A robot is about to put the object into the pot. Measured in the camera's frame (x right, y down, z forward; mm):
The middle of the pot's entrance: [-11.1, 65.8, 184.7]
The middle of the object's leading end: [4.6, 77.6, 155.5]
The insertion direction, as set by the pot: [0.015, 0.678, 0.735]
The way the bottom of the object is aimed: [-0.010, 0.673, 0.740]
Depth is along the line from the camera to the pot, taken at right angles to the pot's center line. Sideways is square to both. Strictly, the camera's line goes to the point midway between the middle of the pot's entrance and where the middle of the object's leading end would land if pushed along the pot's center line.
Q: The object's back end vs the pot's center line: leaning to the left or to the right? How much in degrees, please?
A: 1° right
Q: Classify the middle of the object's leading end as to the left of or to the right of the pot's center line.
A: Right
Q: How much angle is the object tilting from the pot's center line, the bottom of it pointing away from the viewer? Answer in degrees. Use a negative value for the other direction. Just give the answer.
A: 1
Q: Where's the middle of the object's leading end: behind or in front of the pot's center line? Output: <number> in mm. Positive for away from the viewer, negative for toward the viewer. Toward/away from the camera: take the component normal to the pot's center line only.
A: -30
